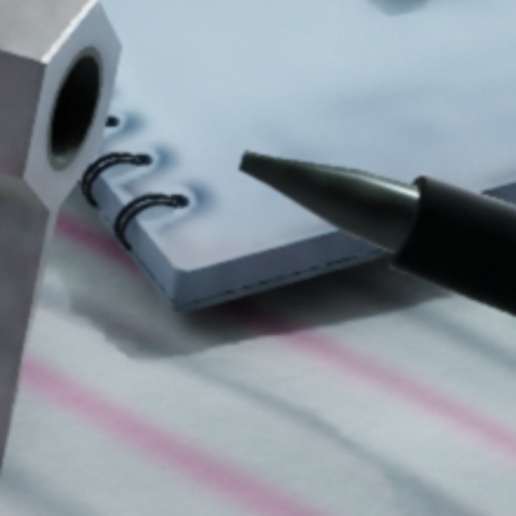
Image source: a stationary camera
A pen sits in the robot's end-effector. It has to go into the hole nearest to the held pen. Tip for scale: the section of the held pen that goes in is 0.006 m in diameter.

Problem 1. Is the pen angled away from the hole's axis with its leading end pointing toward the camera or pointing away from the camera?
toward
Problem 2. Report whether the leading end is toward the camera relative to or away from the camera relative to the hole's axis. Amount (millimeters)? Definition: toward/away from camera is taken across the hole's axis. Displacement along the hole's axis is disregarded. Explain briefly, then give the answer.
Leading end at (242,160), hole at (75,108)
Gap along the axis ≈ 17.6 mm
Pushed straight in, it lands at (75,111)
Its miss has a component of 0.6 px away from the camera
Scale that way ≈ 3.47 px/mm
Offset = 0.6 / 3.47 = 0.2 mm
=> away, 0.2 mm
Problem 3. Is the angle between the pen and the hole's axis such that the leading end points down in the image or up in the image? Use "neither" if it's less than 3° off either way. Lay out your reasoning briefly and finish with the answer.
Leading end at (242,160)
20 mm back along its center line: (445,235)
If it were straight, that would be at (454,223)
The difference has a component of 14.3 px down in the image
At about 10.89 px/mm, that's 14.3 / 10.89 = 1.3 mm
Its tail end leans asin(1.3 / 20) = 4° that way, so its leading end points up in the image
=> up
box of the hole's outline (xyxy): [50, 54, 99, 162]
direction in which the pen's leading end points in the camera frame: [-0.93, -0.34, 0.12]
